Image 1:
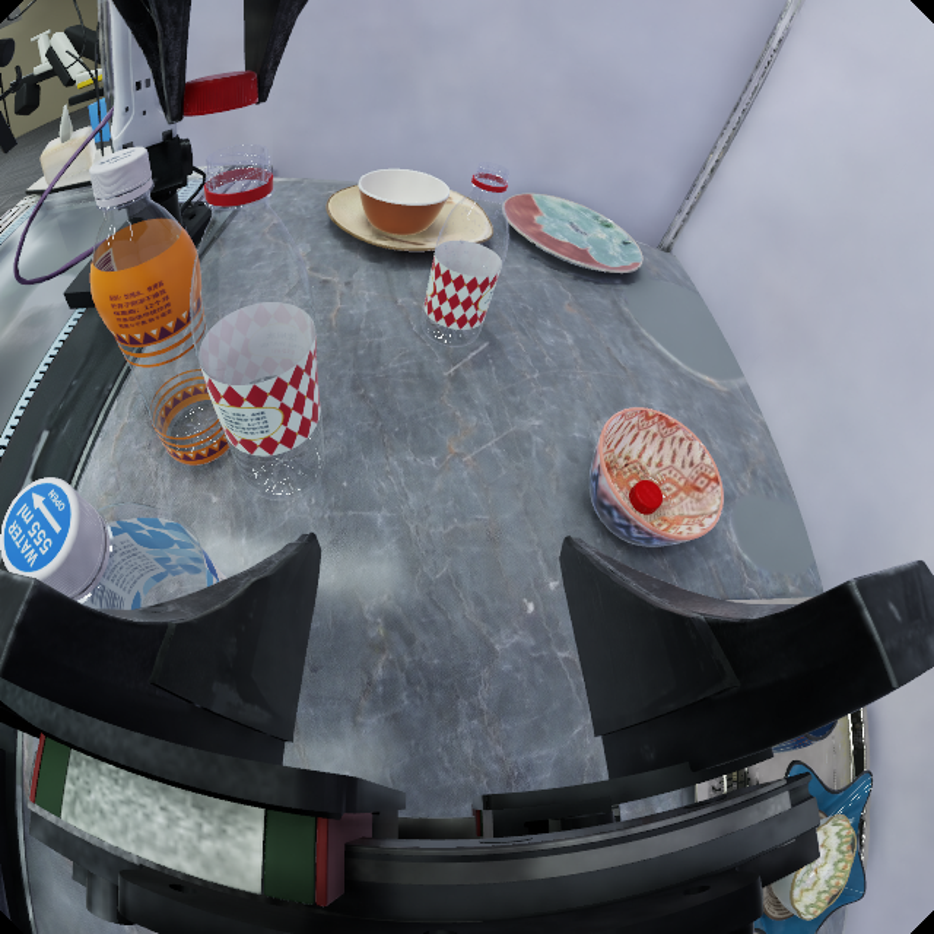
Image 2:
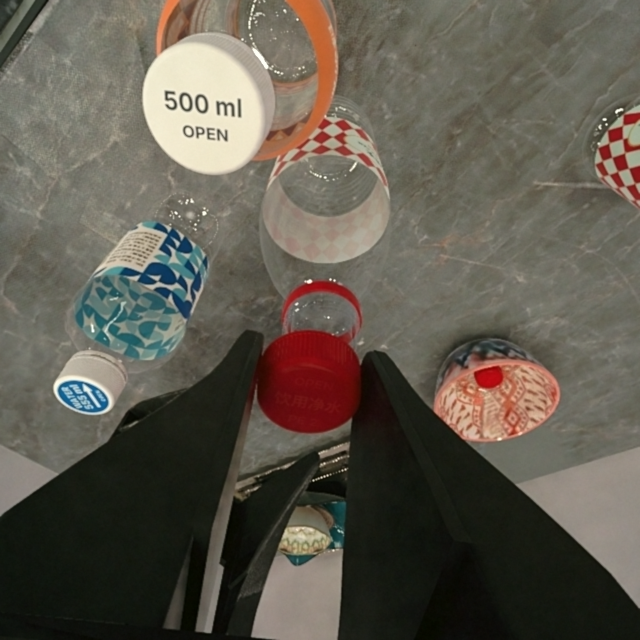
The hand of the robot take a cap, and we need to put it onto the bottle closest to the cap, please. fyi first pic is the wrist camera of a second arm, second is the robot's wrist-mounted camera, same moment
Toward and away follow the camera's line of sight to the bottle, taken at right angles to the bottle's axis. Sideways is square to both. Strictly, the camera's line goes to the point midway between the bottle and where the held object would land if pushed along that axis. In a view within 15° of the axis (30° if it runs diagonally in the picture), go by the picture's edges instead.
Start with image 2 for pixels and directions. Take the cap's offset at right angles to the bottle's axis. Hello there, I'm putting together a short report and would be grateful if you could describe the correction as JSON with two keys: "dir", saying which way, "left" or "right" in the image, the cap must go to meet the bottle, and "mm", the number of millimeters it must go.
{"dir": "right", "mm": 2.9}

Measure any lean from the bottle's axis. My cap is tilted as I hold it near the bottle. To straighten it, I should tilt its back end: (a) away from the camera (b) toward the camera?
a

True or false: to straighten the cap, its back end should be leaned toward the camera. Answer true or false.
false

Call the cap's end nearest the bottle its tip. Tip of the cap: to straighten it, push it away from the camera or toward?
Toward

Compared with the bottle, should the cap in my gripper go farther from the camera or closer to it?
It should go farther from the camera.
